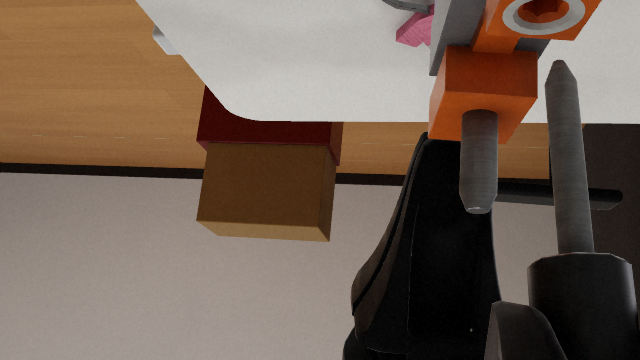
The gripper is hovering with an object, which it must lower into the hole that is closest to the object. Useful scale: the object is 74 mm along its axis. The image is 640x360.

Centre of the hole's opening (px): (542, 14)
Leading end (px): (558, 61)
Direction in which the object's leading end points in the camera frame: [0.04, -0.95, 0.32]
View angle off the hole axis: 58 degrees
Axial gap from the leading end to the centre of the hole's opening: 6 mm
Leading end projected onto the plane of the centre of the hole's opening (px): (558, 33)
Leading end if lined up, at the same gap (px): (543, 43)
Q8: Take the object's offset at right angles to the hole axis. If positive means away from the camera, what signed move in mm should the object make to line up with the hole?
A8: -7 mm
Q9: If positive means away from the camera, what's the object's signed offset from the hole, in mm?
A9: +7 mm
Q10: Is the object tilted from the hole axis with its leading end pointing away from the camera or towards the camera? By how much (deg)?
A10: 0 degrees
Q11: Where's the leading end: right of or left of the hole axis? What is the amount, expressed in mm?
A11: 3 mm right
